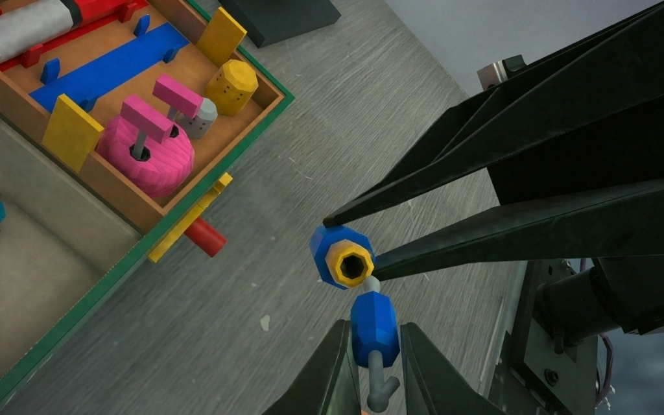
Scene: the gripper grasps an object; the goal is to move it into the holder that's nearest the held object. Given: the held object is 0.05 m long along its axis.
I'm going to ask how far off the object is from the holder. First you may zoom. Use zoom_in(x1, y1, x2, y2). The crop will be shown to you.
zoom_in(300, 240, 420, 360)
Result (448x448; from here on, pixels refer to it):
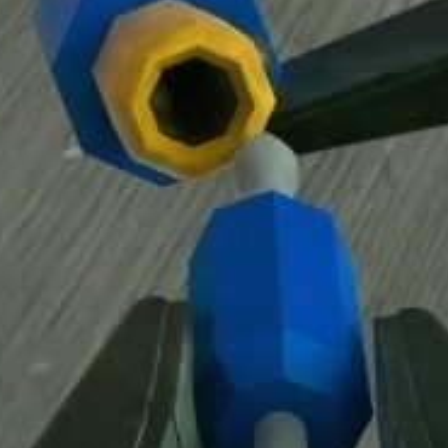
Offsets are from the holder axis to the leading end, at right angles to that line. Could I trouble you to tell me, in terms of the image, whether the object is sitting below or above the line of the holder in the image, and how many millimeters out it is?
Below, 3 mm
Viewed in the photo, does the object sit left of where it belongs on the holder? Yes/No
No
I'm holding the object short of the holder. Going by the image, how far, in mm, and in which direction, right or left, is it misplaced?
4 mm, right
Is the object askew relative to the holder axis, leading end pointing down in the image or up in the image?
up
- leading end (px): (262, 142)
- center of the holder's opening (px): (196, 103)
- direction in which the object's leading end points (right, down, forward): [0.05, -0.28, 0.96]
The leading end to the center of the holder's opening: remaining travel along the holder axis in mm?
Unclear from nearly end-on: roughly 0 to 8 mm. A side view would settle it.
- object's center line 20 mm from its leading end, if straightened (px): (312, 209)
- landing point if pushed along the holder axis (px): (260, 138)
